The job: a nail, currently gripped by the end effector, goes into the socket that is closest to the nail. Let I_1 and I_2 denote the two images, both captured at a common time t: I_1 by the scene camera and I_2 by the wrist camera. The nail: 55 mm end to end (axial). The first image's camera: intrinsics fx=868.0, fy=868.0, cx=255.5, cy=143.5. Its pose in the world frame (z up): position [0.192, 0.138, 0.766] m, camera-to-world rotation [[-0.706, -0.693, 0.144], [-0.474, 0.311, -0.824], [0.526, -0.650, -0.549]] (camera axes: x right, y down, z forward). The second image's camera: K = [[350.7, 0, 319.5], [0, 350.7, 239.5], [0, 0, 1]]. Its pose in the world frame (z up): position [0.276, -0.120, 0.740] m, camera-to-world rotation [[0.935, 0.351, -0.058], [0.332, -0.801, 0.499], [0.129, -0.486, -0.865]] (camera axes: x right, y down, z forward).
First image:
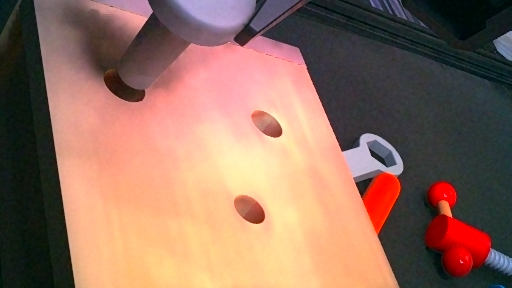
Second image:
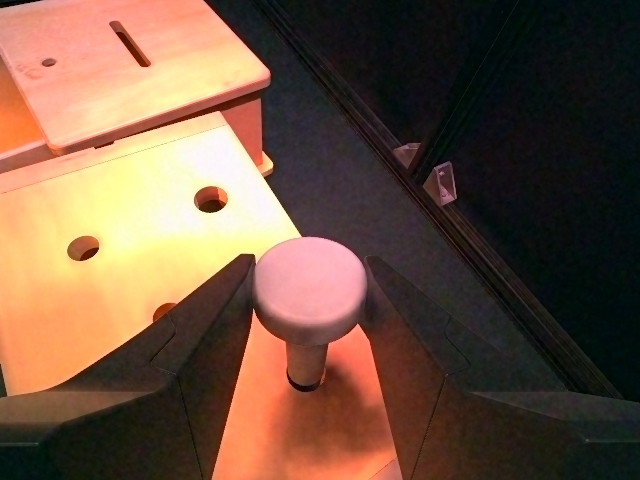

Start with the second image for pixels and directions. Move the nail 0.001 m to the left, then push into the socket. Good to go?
Not yet. That move goes the wrong way. Swing the nail's back end 4° to the right and 17° toward the bottom of the picture, pivoting on its lower end. Move the nail 0.001 m to the right. Then guide it straight in.

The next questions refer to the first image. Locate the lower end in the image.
(136, 71)

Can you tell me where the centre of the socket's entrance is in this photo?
(124, 85)

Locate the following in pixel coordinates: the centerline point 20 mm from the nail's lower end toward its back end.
(160, 41)

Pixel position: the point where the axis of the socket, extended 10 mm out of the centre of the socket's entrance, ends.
(137, 64)

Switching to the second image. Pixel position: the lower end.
(305, 368)

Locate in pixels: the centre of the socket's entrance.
(306, 370)

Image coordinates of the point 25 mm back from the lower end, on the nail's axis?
(307, 332)

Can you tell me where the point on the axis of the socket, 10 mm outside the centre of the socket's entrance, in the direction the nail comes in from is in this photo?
(308, 366)

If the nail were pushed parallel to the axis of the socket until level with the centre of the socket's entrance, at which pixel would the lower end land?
(304, 371)

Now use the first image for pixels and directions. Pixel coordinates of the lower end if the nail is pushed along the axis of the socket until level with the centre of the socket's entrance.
(126, 86)
